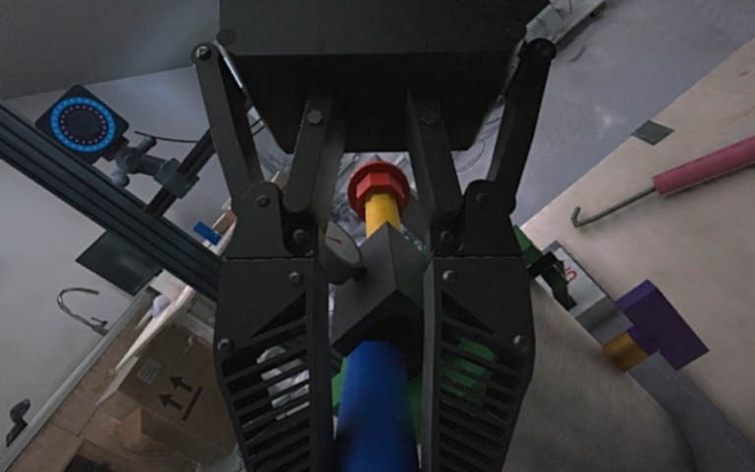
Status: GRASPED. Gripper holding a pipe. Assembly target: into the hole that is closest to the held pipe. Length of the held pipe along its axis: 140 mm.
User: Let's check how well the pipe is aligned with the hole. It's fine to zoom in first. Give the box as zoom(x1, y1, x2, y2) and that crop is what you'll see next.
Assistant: zoom(270, 192, 550, 472)
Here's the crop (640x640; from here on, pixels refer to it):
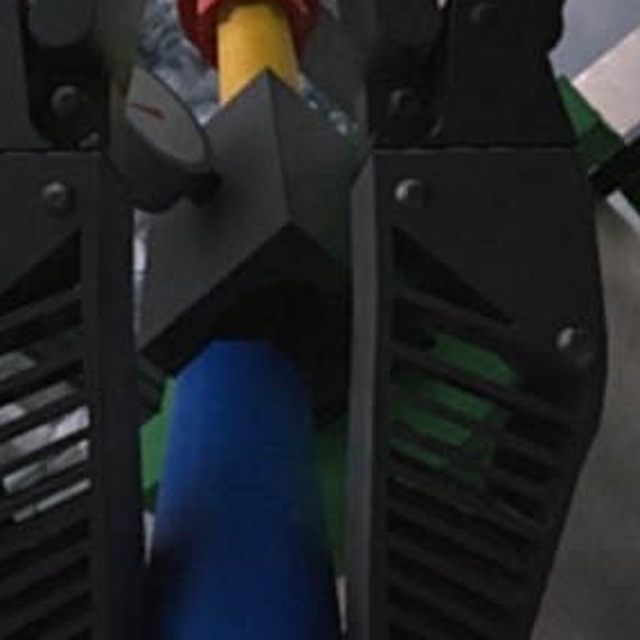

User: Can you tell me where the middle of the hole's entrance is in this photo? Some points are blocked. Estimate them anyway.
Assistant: [287, 348]

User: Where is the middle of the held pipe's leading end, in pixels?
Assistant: [241, 397]

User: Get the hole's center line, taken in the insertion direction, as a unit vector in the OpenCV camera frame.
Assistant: [-0.03, -0.43, 0.90]

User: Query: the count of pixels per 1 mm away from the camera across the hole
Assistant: 4.5

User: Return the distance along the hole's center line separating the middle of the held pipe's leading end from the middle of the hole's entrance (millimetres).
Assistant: 7.1

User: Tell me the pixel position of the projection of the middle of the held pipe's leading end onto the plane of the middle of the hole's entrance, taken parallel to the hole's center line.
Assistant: [240, 369]

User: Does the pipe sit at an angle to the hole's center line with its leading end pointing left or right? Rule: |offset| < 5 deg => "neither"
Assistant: neither

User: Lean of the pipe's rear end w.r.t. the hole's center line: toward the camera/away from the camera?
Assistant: Toward

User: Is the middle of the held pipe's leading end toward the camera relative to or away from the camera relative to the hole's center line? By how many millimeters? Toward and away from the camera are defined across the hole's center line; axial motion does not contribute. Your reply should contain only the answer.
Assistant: 3.9 mm away

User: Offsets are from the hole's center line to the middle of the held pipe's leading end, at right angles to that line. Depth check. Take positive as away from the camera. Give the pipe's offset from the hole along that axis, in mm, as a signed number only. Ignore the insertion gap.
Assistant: +3.9
